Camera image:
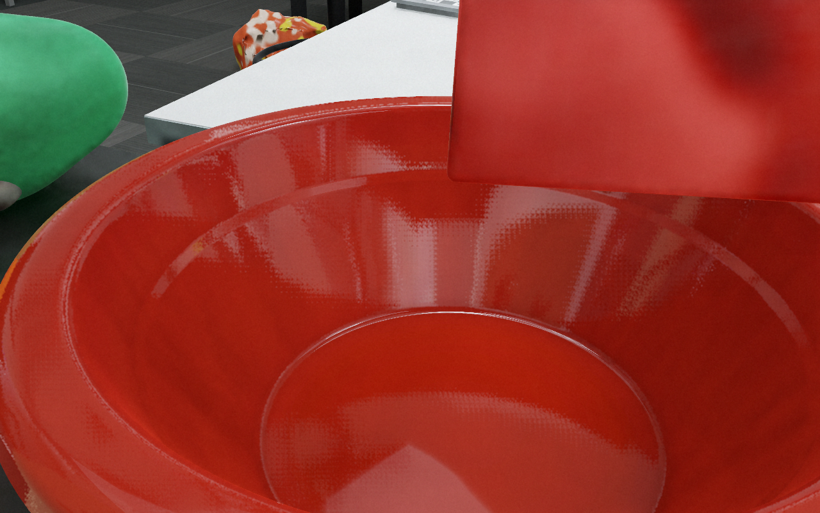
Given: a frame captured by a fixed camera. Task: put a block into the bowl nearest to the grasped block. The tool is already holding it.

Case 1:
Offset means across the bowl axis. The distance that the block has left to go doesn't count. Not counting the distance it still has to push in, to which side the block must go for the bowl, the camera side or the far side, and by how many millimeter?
To the far side, 23.9 mm.

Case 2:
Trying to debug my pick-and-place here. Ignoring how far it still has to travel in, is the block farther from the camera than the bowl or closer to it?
Closer

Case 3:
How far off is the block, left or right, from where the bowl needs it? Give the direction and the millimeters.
21.1 mm right

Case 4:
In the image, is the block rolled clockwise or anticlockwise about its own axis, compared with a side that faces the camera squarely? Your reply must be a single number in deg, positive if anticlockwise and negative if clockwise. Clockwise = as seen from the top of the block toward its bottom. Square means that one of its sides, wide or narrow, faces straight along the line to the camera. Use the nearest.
10
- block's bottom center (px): (614, 124)
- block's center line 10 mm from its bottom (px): (625, 54)
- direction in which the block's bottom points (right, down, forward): [0.00, 0.86, 0.51]
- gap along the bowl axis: 32.6 mm
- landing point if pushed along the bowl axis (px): (583, 310)
